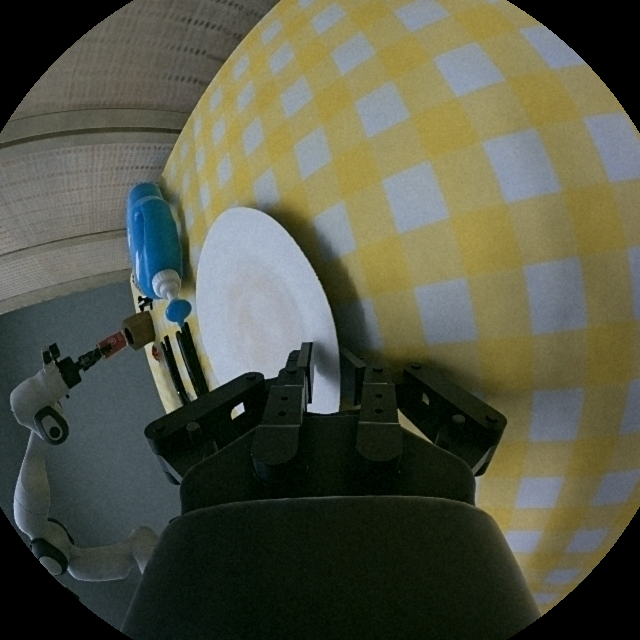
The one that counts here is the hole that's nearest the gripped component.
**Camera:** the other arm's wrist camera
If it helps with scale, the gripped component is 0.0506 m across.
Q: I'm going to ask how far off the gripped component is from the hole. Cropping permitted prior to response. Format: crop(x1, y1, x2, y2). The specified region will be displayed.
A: crop(60, 280, 160, 380)
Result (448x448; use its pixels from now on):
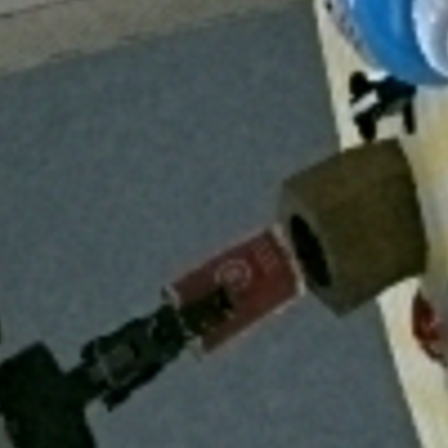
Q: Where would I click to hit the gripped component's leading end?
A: (284, 261)
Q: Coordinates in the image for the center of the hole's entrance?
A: (309, 251)
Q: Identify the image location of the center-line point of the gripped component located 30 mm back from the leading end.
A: (248, 282)
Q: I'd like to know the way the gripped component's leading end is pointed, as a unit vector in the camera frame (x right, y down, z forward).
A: [0.39, -0.41, 0.82]
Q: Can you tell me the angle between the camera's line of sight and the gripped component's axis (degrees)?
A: 73.3 deg
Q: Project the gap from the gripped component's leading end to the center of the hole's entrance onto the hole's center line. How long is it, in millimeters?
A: Hard to tell at this size: roughly 0 to 49 mm. A closer look would settle it.
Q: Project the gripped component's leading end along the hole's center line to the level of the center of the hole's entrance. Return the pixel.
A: (301, 251)
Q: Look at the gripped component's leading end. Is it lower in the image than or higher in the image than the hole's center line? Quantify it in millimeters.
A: Hard to tell from this view: somewhere between 7 mm higher and 6 mm lower. I'd look again from closer, or from another side.
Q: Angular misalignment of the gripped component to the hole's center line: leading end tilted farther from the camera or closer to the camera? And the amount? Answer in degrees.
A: closer, 0.7 deg
